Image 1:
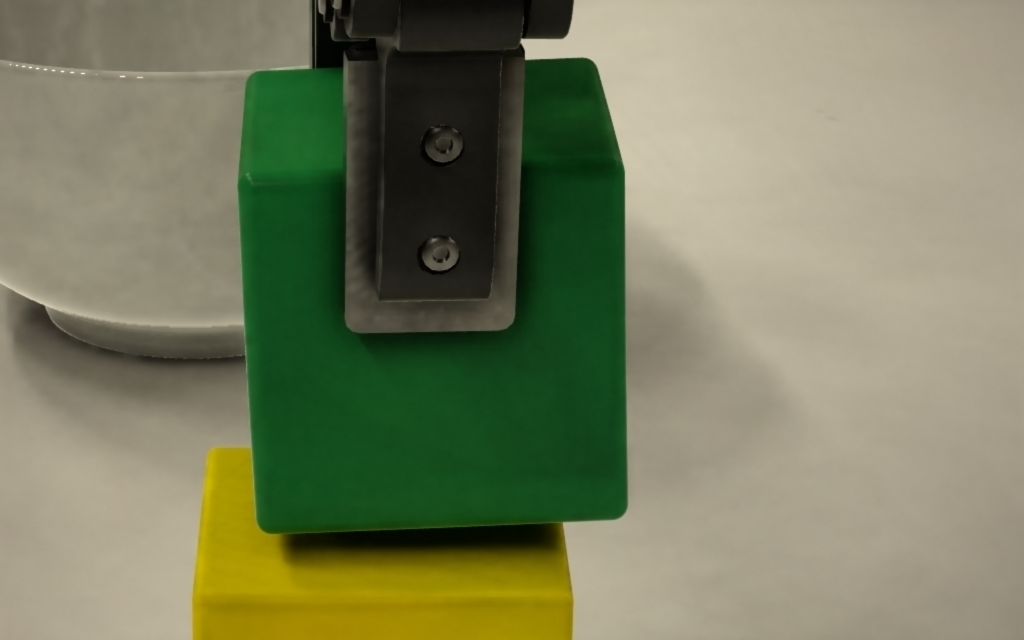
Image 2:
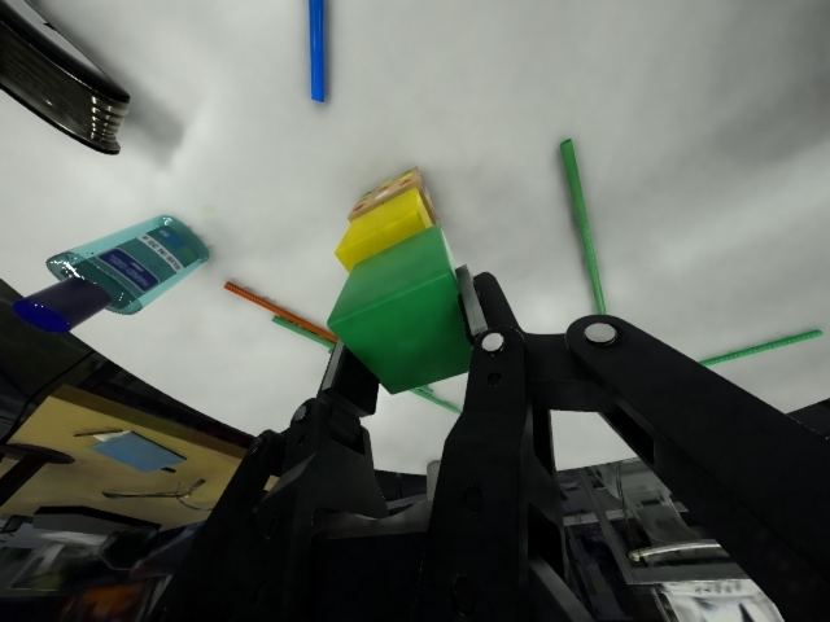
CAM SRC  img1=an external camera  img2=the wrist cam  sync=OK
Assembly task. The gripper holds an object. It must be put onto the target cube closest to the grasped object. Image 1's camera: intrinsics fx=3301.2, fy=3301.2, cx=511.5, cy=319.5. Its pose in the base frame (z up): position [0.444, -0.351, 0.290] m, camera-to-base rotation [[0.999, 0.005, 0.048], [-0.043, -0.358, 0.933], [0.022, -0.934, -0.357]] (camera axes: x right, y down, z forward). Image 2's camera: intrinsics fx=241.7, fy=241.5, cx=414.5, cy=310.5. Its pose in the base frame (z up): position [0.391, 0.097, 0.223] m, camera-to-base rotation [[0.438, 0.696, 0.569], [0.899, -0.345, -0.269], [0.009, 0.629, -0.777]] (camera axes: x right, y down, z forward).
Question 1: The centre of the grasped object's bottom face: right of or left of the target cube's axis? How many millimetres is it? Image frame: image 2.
10.5 mm right

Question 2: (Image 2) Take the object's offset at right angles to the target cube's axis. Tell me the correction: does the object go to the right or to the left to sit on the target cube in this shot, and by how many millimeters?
To the left, 10.5 millimeters

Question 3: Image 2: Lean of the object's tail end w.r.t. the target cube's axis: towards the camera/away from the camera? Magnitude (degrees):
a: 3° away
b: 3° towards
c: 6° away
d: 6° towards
b

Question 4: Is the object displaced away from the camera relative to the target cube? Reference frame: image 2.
Yes

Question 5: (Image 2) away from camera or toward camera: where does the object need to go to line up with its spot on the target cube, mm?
toward camera, 3.0 mm

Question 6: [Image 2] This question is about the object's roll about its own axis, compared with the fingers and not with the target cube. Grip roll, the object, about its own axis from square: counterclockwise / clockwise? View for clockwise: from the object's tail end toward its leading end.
clockwise

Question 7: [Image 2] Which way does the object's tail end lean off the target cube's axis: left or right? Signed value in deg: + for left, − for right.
1
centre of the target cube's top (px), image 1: (381, 515)
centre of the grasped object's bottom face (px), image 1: (438, 460)
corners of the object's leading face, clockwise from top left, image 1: (265, 402), (602, 388), (628, 525), (256, 541)
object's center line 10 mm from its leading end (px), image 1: (435, 393)
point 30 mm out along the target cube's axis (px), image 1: (383, 309)
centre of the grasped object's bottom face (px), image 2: (415, 282)
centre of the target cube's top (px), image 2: (396, 272)
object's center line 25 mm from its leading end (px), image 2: (414, 308)
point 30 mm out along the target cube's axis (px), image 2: (393, 304)
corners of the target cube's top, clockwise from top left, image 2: (332, 253), (417, 210), (453, 289), (381, 317)
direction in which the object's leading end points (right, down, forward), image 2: [0.00, -0.59, 0.81]
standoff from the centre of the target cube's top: 4.8 mm
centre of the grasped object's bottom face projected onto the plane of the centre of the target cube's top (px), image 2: (414, 277)
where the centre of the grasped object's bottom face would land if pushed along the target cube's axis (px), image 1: (437, 493)
